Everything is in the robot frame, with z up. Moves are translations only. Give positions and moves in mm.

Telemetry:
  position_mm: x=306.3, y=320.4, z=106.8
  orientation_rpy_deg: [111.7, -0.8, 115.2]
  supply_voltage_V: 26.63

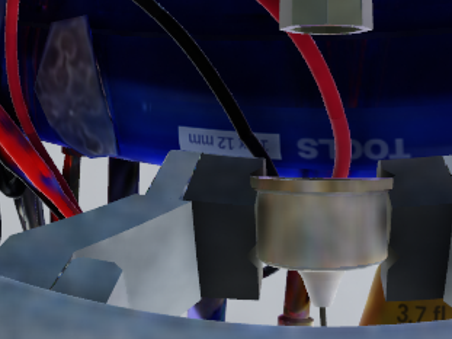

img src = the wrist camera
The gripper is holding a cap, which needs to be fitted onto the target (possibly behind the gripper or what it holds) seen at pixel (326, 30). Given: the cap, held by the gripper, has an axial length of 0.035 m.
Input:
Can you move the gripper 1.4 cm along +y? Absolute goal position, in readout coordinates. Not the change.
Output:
x=306.3, y=334.4, z=106.8
